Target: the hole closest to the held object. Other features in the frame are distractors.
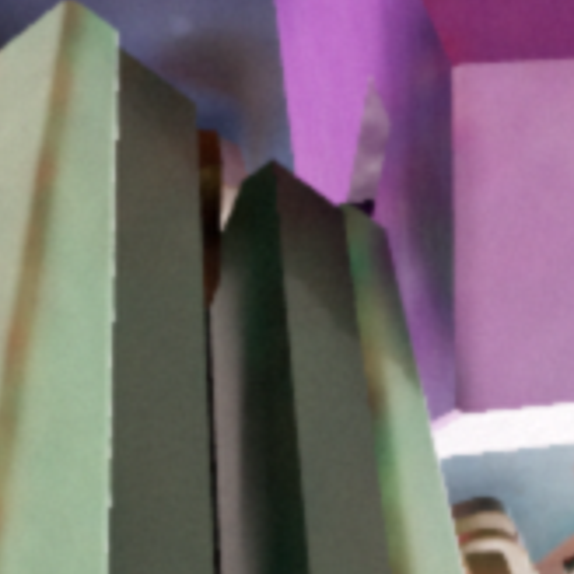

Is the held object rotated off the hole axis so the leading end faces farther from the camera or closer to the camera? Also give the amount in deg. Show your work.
If it were straight, the held object would be seen about 79° from end-on
It's seen about 85° from end-on
Its rear end leans 85 - 79 = 6° farther from the camera, so its leading end points closer to the camera
Answer: closer, 6°
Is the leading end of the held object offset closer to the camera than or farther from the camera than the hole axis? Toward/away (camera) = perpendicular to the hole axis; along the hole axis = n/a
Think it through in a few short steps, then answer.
Leading end at (218, 220), hole at (367, 166)
Gap along the axis ≈ 13.8 mm
Pushed straight in, it lands at (403, 206)
Its miss has a component of 32.3 px closer to the camera
Scale that way ≈ 3.85 px/mm
Offset = 32.3 / 3.85 = 8.4 mm
Answer: closer
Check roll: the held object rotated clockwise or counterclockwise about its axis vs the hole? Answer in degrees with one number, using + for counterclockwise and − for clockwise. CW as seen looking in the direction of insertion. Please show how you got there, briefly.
Across its leading end, its midline runs from (216, 289) to (219, 147)
Matched to the hole, that would run from (215, 285) to (220, 151)
So it's rolled about 4° counterclockwise
Answer: +4
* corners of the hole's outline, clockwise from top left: (370, 71), (390, 123), (364, 259), (345, 205)
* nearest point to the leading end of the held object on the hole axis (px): (193, 178)
